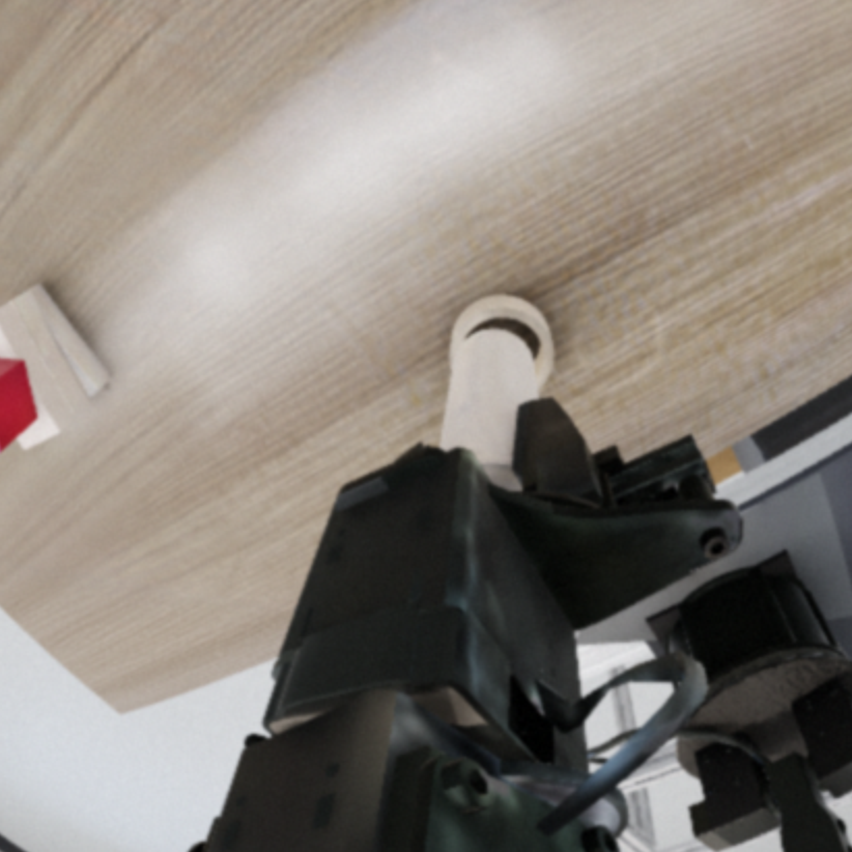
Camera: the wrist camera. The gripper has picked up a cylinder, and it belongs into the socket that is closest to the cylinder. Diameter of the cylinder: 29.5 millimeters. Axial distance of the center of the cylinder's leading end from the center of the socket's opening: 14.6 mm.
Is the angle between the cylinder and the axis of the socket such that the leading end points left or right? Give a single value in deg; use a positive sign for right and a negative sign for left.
1

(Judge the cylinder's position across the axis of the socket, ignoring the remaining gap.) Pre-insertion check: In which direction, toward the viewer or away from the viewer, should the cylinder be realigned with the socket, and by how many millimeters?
Away from the viewer, 2.5 mm

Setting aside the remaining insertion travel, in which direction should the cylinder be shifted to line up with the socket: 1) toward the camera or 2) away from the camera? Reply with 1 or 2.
2

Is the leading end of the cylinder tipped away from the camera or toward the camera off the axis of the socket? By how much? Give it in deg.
away, 1 degree
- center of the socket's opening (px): (502, 357)
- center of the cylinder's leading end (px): (493, 366)
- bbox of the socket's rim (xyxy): [460, 318, 543, 394]
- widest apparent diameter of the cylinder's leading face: 80 px
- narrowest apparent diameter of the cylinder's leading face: 74 px
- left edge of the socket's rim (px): (460, 358)
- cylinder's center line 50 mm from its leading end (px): (492, 431)
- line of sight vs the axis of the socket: 23 degrees
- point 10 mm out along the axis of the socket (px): (502, 367)
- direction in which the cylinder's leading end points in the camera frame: [0.07, -0.43, 0.90]
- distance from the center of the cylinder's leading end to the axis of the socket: 4.2 mm
